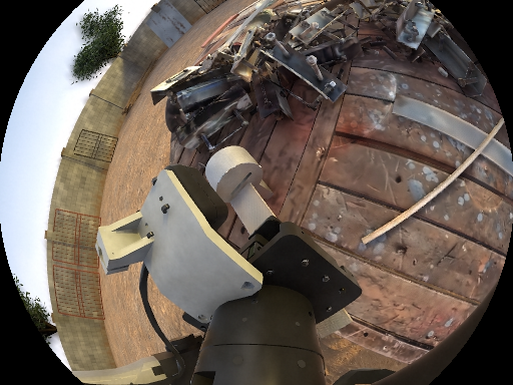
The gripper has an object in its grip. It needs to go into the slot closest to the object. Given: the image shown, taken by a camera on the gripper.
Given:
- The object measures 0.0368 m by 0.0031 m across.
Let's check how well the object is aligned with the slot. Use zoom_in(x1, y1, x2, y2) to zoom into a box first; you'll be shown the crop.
zoom_in(180, 150, 290, 260)
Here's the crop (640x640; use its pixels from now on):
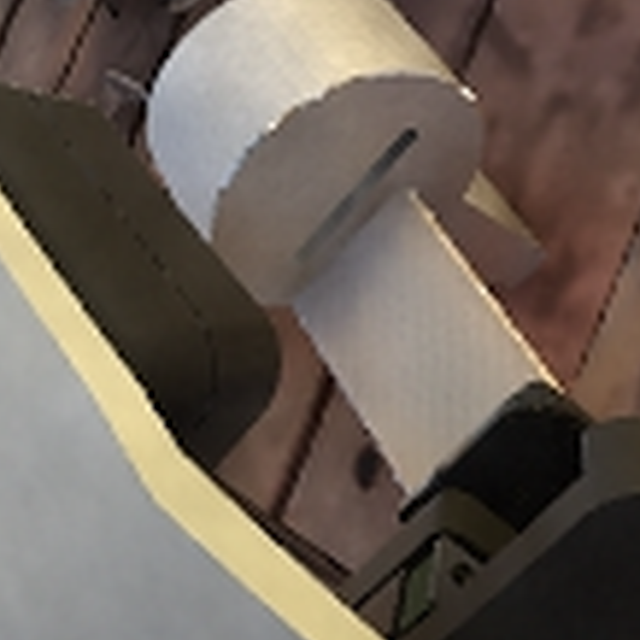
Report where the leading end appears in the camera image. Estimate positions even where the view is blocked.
(348, 246)
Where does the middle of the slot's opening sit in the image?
(353, 198)
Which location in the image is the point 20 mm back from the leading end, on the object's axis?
(394, 315)
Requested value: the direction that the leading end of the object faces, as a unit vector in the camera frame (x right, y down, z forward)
[-0.51, -0.69, 0.51]
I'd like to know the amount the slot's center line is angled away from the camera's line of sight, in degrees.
53
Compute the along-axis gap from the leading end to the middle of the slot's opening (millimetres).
1.8
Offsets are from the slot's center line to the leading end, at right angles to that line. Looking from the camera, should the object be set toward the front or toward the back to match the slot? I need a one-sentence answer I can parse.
It should be set toward the front.
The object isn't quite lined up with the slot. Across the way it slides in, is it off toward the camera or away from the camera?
away
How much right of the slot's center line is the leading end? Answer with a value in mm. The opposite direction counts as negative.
-6.4
